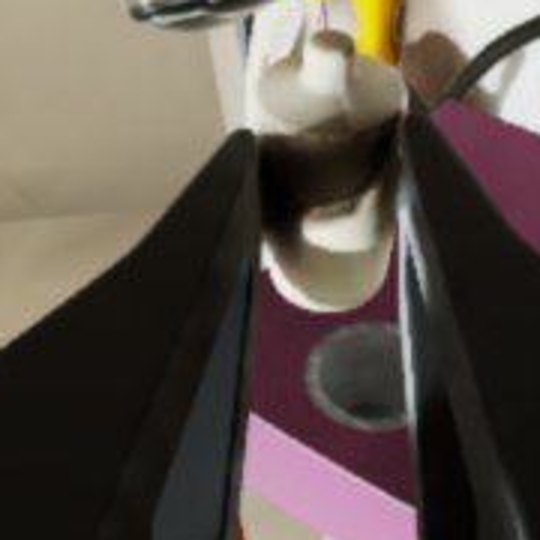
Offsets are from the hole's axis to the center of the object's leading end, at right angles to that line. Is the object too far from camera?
No
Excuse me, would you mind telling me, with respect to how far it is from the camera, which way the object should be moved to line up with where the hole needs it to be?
Farther from the camera
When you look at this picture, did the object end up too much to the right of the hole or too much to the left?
left
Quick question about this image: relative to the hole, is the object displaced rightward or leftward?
It's displaced leftward.
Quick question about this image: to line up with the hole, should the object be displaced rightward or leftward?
It should be displaced rightward.
